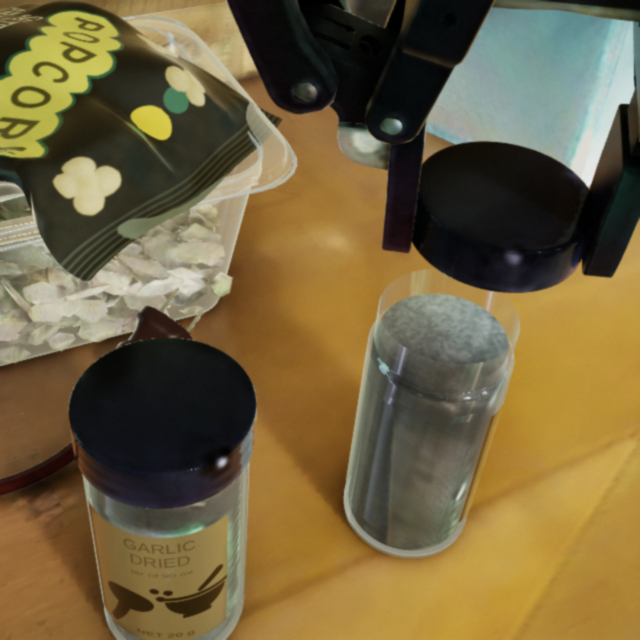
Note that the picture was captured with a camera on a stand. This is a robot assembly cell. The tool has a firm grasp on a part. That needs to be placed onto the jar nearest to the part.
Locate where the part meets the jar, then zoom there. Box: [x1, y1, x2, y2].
[330, 160, 640, 470]
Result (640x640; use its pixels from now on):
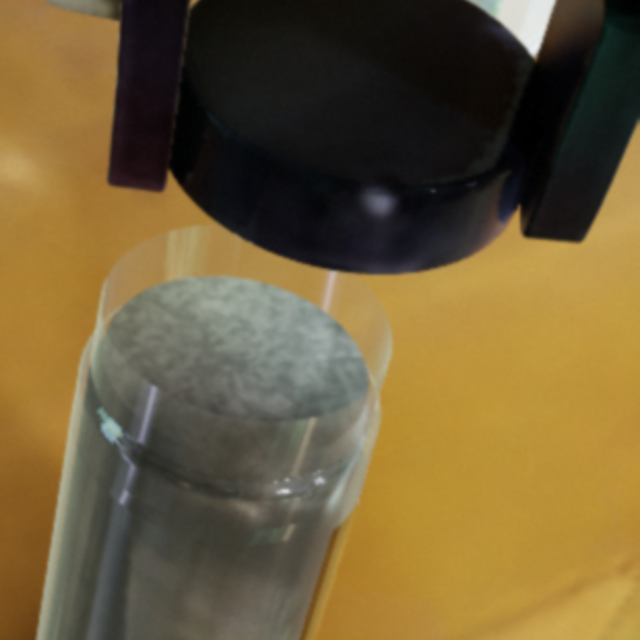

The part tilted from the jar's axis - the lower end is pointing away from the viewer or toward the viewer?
away

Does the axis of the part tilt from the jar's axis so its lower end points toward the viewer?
no

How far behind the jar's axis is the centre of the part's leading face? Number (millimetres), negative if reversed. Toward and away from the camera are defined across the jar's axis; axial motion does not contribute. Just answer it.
0.0

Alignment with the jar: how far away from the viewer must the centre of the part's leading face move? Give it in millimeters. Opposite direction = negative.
0.0

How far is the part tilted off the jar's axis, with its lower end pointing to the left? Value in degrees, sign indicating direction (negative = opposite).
1
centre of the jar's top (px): (235, 362)
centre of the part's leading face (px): (339, 151)
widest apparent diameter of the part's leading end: 369 px
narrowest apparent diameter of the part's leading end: 223 px
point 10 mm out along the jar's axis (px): (248, 308)
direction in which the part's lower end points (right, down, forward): [-0.08, 0.70, 0.71]
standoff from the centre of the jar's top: 37.8 mm
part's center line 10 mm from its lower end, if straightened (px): (356, 83)
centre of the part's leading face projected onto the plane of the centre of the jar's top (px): (281, 374)
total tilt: 3°
